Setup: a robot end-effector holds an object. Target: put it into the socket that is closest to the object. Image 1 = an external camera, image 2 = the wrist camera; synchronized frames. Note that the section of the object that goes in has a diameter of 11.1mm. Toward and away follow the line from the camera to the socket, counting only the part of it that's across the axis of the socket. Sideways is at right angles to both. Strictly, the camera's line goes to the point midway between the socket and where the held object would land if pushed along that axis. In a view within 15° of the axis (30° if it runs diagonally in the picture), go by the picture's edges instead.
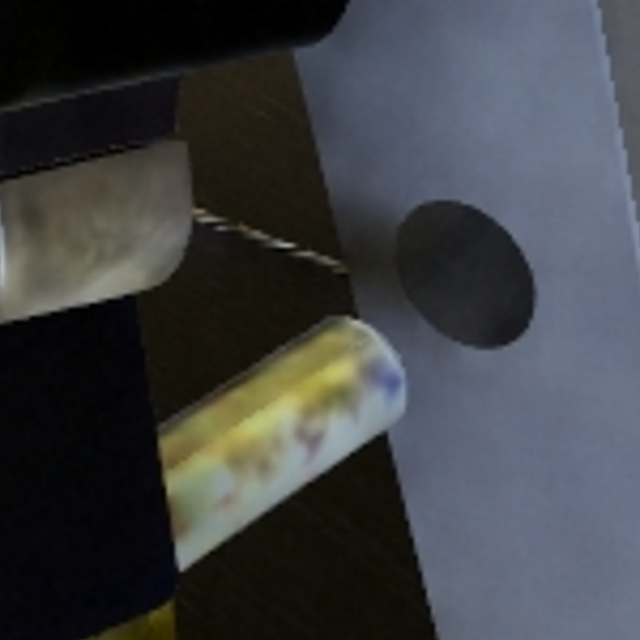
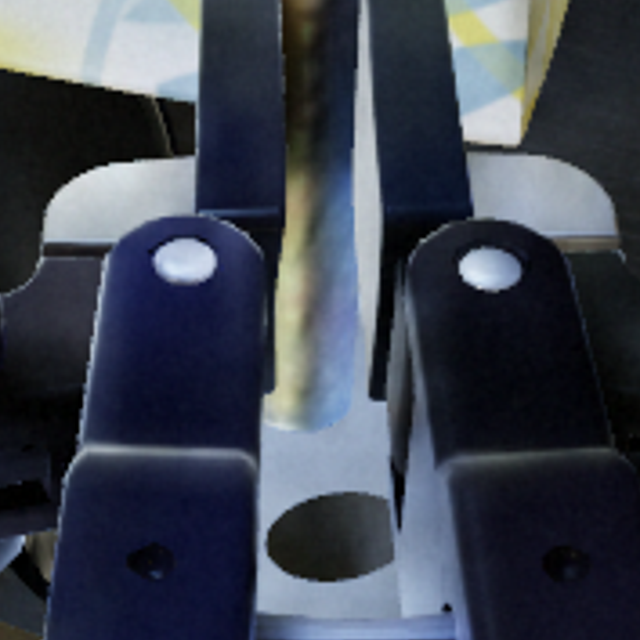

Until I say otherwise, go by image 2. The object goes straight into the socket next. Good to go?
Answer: No. Tilt the object's back end 10° to the left, pivoting on its leading end. Then guide it straight in.
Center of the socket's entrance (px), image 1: (463, 275)
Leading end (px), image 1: (368, 365)
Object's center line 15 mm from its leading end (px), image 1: (248, 445)
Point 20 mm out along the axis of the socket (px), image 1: (346, 376)
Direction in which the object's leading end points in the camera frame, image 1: [0.69, -0.45, 0.57]
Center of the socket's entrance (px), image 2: (337, 535)
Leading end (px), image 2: (299, 408)
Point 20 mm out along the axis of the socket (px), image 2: (312, 393)
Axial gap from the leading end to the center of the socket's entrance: 19 mm
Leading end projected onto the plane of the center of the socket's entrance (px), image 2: (323, 539)
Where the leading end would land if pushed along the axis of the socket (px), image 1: (476, 272)
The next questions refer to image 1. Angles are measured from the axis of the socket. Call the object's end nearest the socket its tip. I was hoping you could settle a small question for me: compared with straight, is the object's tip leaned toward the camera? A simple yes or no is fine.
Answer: Yes
